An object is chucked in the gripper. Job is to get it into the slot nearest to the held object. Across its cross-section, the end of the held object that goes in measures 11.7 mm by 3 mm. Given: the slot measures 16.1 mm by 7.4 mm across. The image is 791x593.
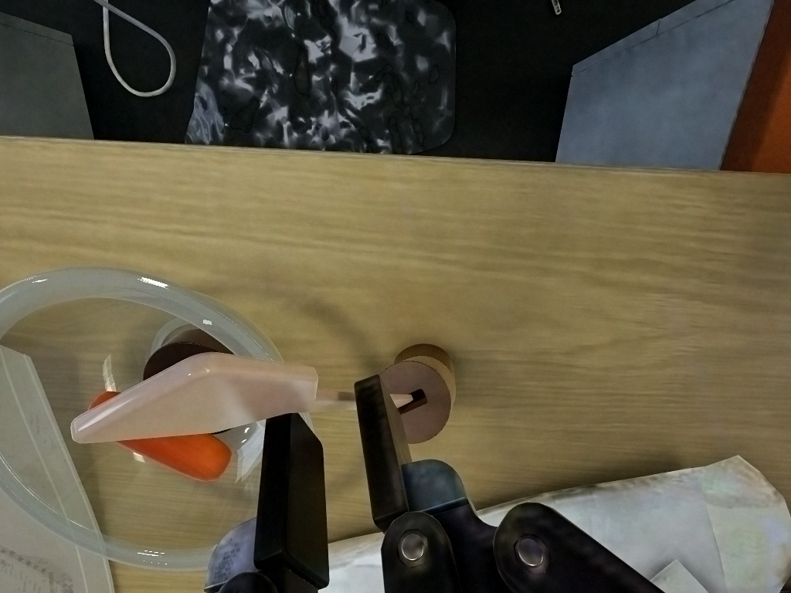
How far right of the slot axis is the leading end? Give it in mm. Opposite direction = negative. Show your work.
Leading end at (402, 402), slot at (409, 402)
Gap along the axis ≈ 3.8 mm
Pushed straight in, it lands at (403, 401)
Its miss has a component of 6.1 px left
Scale that way ≈ 2.08 px/mm
Offset = 6.1 / 2.08 = 2.9 mm
=> -2.9
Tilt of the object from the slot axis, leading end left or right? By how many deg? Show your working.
Leading end at (402, 402)
50 mm back along its center line: (369, 401)
If it were straight, that would be at (376, 425)
The difference has a component of 7.1 px left
At about 2.79 px/mm, that's 7.1 / 2.79 = 2.5 mm
Its tail end leans asin(2.5 / 50) = 3° that way, so its leading end points right
=> 3 degrees right
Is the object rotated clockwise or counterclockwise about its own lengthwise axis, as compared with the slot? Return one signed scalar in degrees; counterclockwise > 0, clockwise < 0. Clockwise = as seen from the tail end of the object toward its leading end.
+2
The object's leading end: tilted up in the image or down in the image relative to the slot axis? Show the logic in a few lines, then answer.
Leading end at (402, 402)
50 mm back along its center line: (369, 401)
If it were straight, that would be at (376, 425)
The difference has a component of 23.3 px up in the image
At about 2.94 px/mm, that's 23.3 / 2.94 = 7.9 mm
Its tail end leans asin(7.9 / 50) = 9° that way, so its leading end points down in the image
=> Down
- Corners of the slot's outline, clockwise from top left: (391, 401), (421, 387), (428, 402), (397, 416)
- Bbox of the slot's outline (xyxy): [391, 387, 428, 416]
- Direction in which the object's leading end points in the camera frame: [0.24, 0.25, 0.94]
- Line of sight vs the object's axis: 13 degrees
